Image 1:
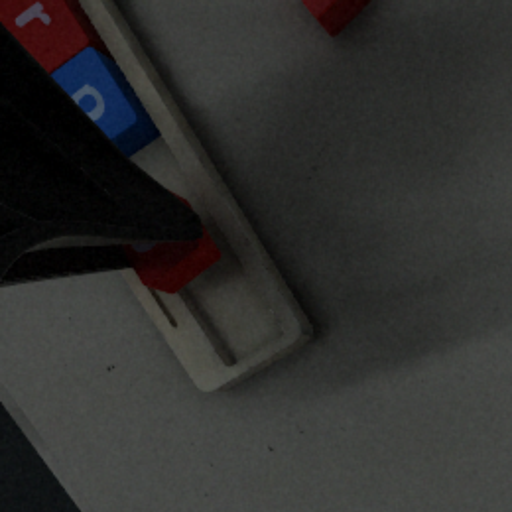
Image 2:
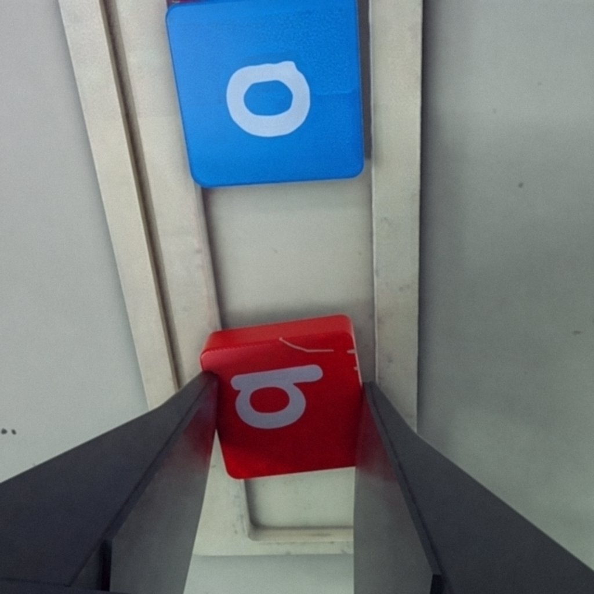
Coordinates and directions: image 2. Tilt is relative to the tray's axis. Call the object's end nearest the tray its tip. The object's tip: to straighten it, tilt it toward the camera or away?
Toward, by 8°.
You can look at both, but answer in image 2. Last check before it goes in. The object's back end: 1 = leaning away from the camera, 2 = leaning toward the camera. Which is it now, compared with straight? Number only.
2
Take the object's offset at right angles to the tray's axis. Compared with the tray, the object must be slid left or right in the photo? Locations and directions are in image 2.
Right
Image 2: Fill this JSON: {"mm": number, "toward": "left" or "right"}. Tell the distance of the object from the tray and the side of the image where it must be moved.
{"mm": 2.1, "toward": "right"}
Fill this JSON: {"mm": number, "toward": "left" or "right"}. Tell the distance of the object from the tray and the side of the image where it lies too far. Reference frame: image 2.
{"mm": 2.1, "toward": "left"}
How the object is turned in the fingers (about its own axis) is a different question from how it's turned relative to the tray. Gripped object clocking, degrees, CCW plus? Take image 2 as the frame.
+15°
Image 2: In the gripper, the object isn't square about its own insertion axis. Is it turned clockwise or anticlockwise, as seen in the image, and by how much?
anticlockwise, 15°
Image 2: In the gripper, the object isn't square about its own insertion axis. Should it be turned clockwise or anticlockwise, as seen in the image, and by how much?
clockwise, 15°
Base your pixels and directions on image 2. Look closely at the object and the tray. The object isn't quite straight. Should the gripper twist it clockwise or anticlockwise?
clockwise
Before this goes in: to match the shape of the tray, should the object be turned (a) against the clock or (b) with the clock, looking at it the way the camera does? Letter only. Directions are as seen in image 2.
b
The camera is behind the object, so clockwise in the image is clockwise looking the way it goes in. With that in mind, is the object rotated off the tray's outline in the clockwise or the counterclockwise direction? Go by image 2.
It's rotated off in the counterclockwise direction.
